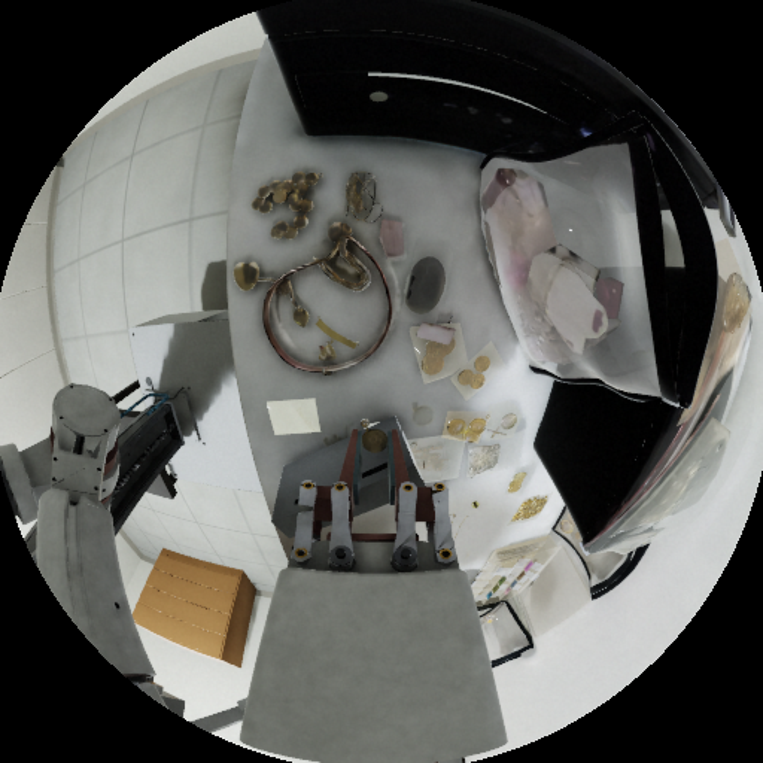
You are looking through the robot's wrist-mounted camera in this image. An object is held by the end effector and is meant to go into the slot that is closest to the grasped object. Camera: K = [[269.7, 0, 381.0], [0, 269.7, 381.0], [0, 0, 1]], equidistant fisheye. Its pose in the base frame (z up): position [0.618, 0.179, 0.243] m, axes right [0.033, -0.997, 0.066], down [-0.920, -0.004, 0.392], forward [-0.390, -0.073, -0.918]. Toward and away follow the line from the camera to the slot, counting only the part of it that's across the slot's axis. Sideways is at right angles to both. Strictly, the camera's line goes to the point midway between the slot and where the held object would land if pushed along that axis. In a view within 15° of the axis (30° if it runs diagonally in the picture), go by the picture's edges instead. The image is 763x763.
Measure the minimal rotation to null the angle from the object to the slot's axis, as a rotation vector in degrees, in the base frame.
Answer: [3, -7, 0]

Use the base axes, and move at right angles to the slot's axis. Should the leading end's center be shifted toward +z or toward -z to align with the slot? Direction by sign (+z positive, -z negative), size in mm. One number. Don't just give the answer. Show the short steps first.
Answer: Move to the right ≈ -11.0 mm, along [0.43, -0.86, -0.29]
Move away from the viewer ≈ -1.6 mm, along [-0.13, 0.26, -0.96]
z: -11.0 × -0.29 + -1.6 × -0.96 = 4.7 mm
=> 4.7

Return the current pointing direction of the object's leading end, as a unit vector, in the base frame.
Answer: [-0.89, -0.44, 0.13]

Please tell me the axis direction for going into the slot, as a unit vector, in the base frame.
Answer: [-0.90, -0.44, 0.00]

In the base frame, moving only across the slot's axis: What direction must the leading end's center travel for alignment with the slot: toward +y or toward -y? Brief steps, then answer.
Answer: Move to the right ≈ -11.0 mm, along [0.43, -0.86, -0.29]
Move away from the viewer ≈ -1.6 mm, along [-0.13, 0.26, -0.96]
y: -11.0 × -0.86 + -1.6 × 0.26 = 9.0 mm
=> +y

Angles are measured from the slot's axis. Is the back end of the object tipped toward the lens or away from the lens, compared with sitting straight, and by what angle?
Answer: Away from the lens, 7°

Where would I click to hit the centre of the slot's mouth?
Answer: [375, 469]

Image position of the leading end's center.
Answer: [380, 451]

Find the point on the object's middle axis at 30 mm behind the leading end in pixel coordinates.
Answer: [364, 421]

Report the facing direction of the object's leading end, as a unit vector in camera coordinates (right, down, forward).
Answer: [0.42, 0.87, 0.26]

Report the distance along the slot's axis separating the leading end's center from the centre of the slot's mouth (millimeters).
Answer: 12.3 mm

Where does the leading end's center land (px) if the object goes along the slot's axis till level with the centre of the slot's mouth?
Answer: [386, 462]

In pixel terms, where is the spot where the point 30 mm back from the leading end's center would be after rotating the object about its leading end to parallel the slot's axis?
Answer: [363, 423]
